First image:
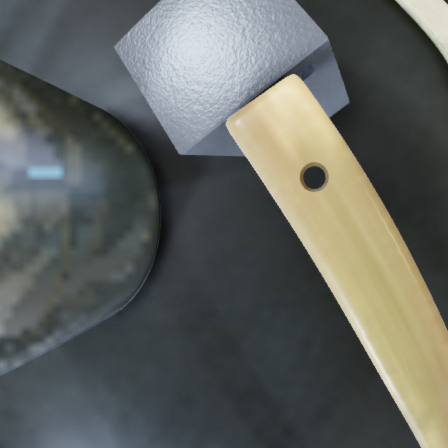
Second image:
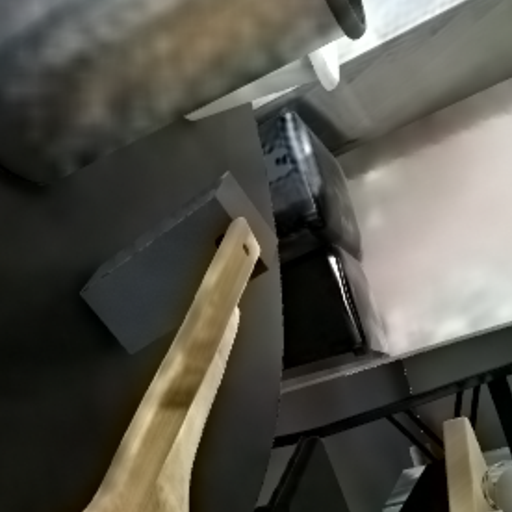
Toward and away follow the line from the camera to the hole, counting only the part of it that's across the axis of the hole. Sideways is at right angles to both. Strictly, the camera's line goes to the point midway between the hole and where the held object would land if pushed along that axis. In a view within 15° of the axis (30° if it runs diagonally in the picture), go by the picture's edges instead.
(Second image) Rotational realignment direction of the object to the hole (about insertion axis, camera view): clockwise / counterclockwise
counterclockwise

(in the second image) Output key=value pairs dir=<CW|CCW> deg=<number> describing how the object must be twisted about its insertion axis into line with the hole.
dir=CCW deg=9

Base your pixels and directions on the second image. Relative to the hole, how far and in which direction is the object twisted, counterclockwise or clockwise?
It's twisted 9° clockwise.

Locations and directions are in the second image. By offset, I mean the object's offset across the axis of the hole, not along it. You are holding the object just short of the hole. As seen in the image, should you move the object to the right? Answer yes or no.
No

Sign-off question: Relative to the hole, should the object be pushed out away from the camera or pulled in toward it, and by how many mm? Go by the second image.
Out away from the camera, 10 mm

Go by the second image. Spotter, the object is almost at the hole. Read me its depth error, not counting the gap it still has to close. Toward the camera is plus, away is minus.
+10 mm

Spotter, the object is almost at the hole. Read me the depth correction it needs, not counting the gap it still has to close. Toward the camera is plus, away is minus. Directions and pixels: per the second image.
-10 mm
